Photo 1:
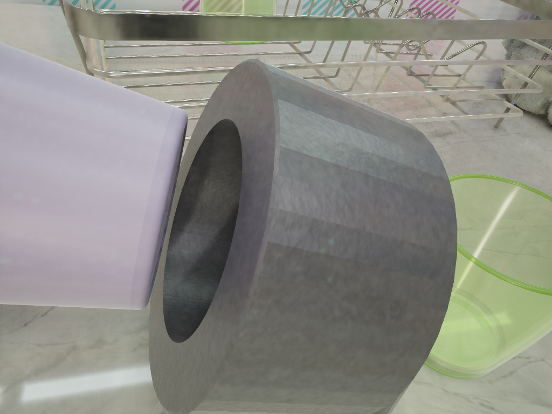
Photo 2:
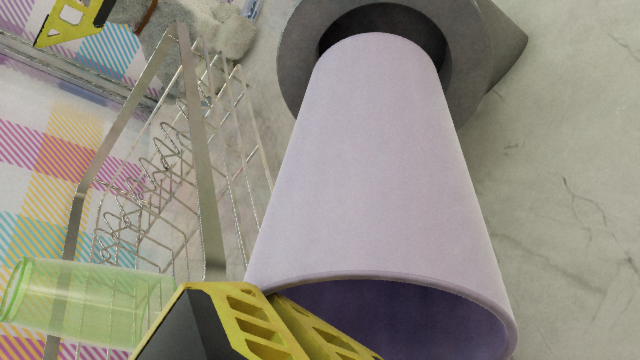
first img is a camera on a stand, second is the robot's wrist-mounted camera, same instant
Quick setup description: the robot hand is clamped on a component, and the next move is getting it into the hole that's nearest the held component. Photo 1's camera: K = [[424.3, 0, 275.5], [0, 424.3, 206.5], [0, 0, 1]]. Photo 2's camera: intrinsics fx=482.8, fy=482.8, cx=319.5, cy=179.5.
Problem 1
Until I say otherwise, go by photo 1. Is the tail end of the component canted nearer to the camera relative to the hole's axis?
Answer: no
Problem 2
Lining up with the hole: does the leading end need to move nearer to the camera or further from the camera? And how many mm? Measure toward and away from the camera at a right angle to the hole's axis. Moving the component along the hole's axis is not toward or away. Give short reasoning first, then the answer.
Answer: Photo 1: leading end at (168, 209), hole at (196, 226)
Photo 2: leading end at (373, 86), hole at (380, 73)
Let g be the gap along the axis, d the offset away from photo 1's camera, and s the offset downward in photo 1
s ≈ -3.3 mm
In photo 1 it looks 9.2 mm out along the axis: 0.97 g + 0.26 d = 9.2
In photo 2 it looks 6.2 mm out along the axis: 0.41 g + 0.91 d + 0.04 s = 6.2
Solving: g = 8.7 mm, d = 3.1 mm
Answer: nearer, 3.1 mm
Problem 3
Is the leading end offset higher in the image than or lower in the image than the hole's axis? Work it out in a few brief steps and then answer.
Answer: Leading end at (168, 209), hole at (196, 226)
Gap along the axis ≈ 8.8 mm
Pushed straight in, it lands at (196, 215)
Its miss has a component of 10.7 px toward the top of the picture
Scale that way ≈ 3.21 px/mm
Offset = 10.7 / 3.21 = 3.3 mm
Answer: higher
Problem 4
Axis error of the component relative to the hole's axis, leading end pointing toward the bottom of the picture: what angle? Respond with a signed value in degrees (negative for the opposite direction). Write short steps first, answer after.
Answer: Leading end at (168, 209)
30 mm back along its center line: (64, 188)
If it were straight, that would be at (62, 185)
The difference has a component of 2.5 px toward the bottom of the picture
At about 3.52 px/mm, that's 2.5 / 3.52 = 0.7 mm
Its tail end leans asin(0.7 / 30) = 1° that way, so its leading end points toward the top of the picture
Answer: -1
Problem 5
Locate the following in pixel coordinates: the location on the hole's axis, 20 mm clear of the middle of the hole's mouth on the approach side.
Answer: (129, 212)
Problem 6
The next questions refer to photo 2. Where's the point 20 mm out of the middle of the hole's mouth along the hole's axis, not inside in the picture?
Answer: (380, 91)
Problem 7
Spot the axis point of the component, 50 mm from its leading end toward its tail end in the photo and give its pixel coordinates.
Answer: (372, 161)
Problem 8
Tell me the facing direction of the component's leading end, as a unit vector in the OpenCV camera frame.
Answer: [0.08, -0.76, 0.65]
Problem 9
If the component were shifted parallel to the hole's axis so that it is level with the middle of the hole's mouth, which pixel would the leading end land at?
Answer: (373, 78)
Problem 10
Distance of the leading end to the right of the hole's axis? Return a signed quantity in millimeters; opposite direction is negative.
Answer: -3.4
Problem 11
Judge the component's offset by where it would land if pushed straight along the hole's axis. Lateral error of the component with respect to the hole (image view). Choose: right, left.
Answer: Left
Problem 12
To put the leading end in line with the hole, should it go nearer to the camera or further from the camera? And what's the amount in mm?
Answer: nearer, 2.9 mm
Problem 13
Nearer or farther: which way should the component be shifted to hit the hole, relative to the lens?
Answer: Nearer
